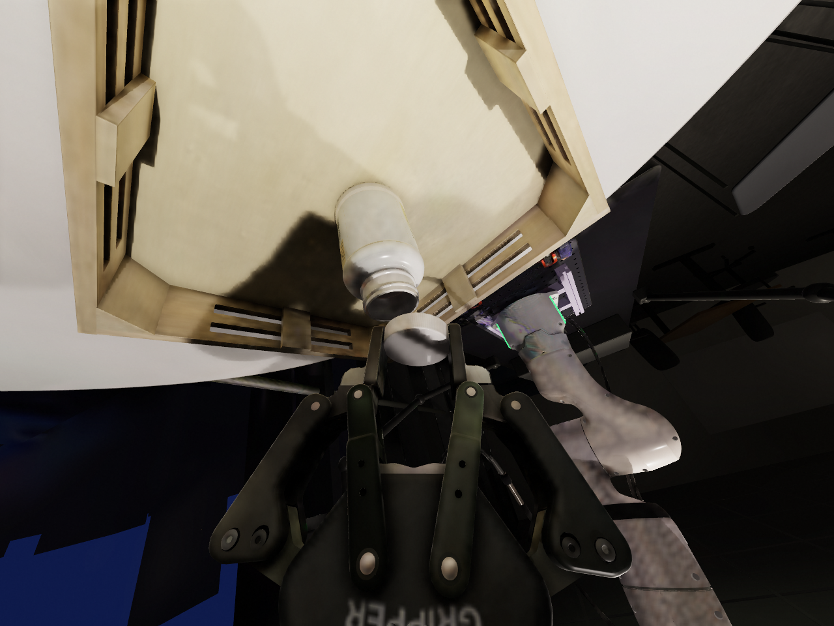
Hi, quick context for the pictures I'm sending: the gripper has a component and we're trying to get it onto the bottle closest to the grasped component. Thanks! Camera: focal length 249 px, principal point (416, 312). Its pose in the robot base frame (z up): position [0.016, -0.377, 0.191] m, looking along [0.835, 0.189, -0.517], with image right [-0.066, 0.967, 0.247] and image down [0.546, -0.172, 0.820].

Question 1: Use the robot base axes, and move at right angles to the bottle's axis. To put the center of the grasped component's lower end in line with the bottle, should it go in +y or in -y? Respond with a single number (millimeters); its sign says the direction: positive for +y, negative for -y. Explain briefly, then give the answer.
Move right ≈ -10.4 mm, along [-0.16, 0.99, 0.00]
Move away from the camera ≈ -5.6 mm, along [0.99, 0.16, 0.00]
y: -10.4 × 0.99 + -5.6 × 0.16 = -11.2 mm
Answer: -11.2

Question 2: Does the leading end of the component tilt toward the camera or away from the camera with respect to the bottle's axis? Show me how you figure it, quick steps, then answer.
Leading end at (417, 334)
10 mm back along its center line: (416, 347)
If it were straight, that would be at (421, 348)
The difference has a component of 1.3 px toward the camera
At about 0.67 px/mm, that's 1.3 / 0.67 = 1.9 mm
Its rear end leans asin(1.9 / 10) = 11° that way, so its leading end points away from the camera
Answer: away

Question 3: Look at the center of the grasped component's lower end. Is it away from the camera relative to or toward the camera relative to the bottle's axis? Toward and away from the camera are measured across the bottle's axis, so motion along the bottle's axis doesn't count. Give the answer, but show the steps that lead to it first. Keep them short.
Leading end at (417, 334), bottle at (392, 307)
Gap along the axis ≈ 20.6 mm
Pushed straight on, it lands at (409, 307)
Its miss has a component of 4.7 px away from the camera
Scale that way ≈ 0.84 px/mm
Offset = 4.7 / 0.84 = 5.6 mm
Answer: away

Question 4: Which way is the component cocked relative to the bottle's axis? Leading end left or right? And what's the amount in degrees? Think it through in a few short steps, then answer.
Leading end at (417, 334)
10 mm back along its center line: (416, 347)
If it were straight, that would be at (421, 348)
The difference has a component of 4.1 px left
At about 1.67 px/mm, that's 4.1 / 1.67 = 2.5 mm
Its rear end leans asin(2.5 / 10) = 14° that way, so its leading end points right
Answer: right, 14°

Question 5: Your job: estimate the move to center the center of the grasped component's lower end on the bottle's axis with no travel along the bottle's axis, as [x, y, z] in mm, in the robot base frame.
[-3.9, -11.1, 0.0]

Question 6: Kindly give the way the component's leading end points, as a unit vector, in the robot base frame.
[0.15, 0.27, -0.95]

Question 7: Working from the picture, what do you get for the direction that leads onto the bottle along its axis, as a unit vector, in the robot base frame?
[0.00, 0.00, -1.00]

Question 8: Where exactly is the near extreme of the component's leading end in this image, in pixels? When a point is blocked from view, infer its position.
(414, 312)

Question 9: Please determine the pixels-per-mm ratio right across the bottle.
1.6

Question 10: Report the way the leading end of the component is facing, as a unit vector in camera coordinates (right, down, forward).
[0.02, -0.74, 0.67]

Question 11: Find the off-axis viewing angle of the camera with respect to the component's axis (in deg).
53°

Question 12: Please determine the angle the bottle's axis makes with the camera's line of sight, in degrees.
56°
